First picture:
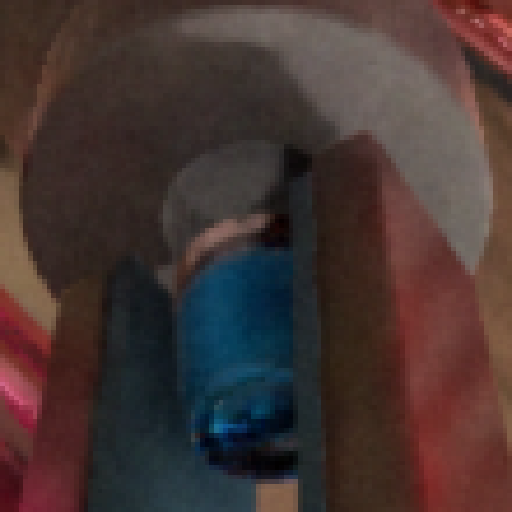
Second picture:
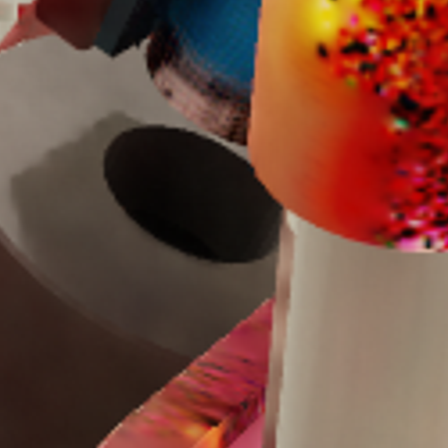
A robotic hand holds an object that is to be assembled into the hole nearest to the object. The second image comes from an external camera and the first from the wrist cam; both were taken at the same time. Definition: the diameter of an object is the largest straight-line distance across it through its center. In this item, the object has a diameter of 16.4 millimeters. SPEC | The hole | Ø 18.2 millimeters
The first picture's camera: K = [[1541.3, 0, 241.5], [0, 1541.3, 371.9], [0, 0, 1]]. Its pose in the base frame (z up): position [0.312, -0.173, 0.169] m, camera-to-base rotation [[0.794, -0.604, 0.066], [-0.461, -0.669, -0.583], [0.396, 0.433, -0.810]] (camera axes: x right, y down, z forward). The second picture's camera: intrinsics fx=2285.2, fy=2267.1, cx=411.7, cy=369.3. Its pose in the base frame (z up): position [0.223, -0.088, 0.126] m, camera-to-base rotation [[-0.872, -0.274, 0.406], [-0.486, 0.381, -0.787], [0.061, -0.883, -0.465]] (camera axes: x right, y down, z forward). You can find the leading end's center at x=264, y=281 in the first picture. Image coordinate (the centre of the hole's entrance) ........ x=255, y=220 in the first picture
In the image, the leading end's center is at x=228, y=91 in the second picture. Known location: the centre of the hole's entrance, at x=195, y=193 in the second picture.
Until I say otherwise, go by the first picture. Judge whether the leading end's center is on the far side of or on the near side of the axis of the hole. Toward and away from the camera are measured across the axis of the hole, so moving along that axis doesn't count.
Near side

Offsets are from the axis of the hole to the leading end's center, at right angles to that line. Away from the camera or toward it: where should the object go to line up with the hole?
Away from it

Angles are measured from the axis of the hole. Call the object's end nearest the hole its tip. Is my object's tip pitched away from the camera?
No.

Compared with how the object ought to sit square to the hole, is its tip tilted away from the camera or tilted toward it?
Toward it

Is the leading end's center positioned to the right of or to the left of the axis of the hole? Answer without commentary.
Right

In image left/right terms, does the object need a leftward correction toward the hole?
Yes

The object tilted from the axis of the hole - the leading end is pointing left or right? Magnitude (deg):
Left, 1.8°

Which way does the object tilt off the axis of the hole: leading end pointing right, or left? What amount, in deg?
Left, 1.8°

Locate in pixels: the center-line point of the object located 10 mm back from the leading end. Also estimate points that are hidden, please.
x=269, y=357

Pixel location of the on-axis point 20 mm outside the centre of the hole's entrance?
x=256, y=353

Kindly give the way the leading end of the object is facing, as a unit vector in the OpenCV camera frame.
[-0.03, -0.69, 0.72]

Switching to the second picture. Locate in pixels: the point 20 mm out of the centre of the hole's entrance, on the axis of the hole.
x=284, y=31

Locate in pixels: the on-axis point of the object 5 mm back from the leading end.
x=252, y=48

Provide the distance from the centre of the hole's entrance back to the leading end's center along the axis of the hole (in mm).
12.1 mm

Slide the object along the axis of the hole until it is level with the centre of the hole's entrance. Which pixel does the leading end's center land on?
x=175, y=187

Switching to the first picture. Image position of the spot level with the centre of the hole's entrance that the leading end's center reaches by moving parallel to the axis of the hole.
x=263, y=204
